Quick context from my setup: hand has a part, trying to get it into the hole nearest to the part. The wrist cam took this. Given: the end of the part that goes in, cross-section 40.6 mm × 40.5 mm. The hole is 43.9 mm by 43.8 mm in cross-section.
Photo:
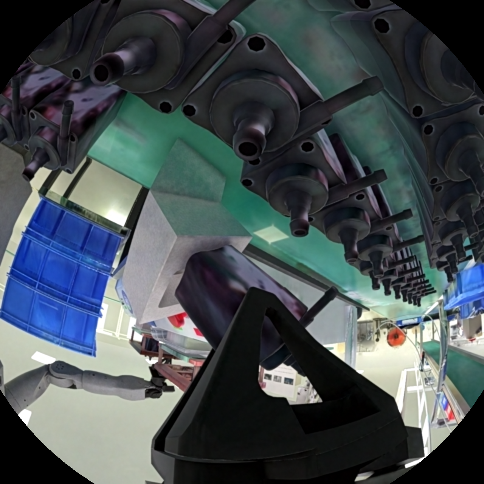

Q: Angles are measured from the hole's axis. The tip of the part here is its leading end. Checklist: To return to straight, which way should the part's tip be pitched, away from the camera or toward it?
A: The tip should be pitched 2° away from the camera.

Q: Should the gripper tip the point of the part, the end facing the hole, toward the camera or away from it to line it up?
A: Away from it

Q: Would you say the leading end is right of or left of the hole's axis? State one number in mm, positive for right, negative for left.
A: 13.4

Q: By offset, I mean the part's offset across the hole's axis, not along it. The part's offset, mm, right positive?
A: 13.4 mm

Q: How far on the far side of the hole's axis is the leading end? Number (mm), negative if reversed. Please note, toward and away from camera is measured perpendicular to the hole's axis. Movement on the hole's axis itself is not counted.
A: -19.3

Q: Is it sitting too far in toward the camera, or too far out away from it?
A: Too far in toward the camera
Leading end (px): (202, 270)
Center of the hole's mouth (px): (190, 286)
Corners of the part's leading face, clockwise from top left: (189, 252), (233, 242), (211, 281), (171, 297)

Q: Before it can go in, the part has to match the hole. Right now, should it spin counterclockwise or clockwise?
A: clockwise

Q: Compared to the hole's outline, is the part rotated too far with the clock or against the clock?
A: against
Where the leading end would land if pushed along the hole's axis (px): (199, 265)
